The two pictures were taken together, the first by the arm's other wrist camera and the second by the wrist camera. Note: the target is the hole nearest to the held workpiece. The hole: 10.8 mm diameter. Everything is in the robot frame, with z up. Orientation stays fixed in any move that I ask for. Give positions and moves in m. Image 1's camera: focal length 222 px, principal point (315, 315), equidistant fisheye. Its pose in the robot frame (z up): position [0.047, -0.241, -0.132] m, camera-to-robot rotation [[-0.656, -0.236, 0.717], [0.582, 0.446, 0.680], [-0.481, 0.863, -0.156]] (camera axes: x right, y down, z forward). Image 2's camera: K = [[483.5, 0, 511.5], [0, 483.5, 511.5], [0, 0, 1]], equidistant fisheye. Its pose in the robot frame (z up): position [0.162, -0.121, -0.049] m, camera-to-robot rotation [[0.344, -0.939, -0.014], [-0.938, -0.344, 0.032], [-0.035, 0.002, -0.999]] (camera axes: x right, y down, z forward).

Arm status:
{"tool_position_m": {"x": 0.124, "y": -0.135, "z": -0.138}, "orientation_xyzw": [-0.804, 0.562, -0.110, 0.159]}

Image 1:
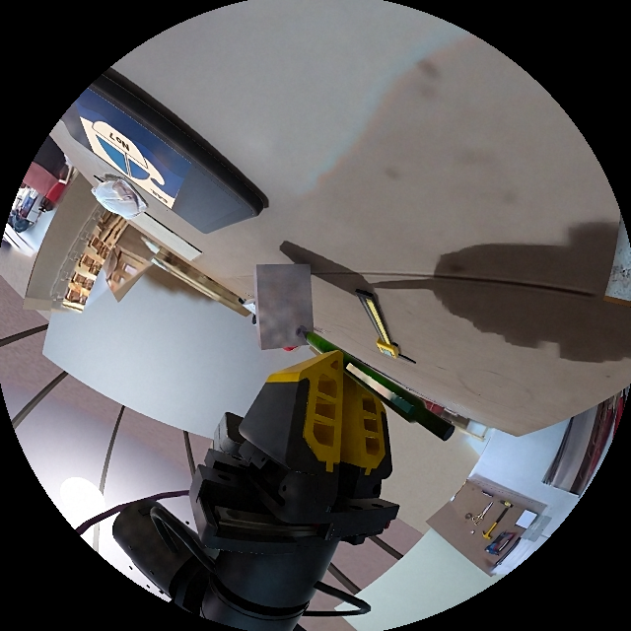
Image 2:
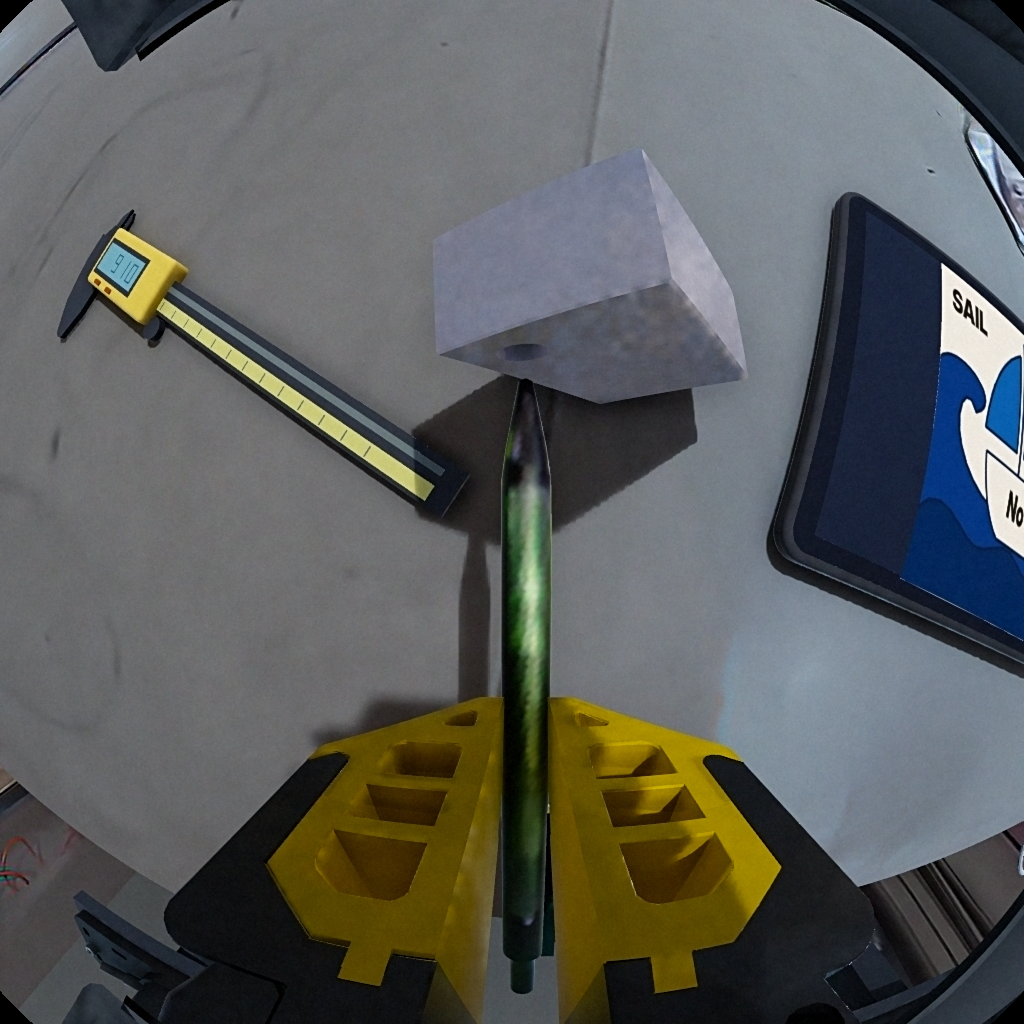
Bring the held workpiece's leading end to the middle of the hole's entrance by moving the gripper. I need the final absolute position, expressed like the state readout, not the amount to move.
{"x": 0.129, "y": -0.133, "z": -0.138}

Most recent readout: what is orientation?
[-0.804, 0.562, -0.110, 0.159]
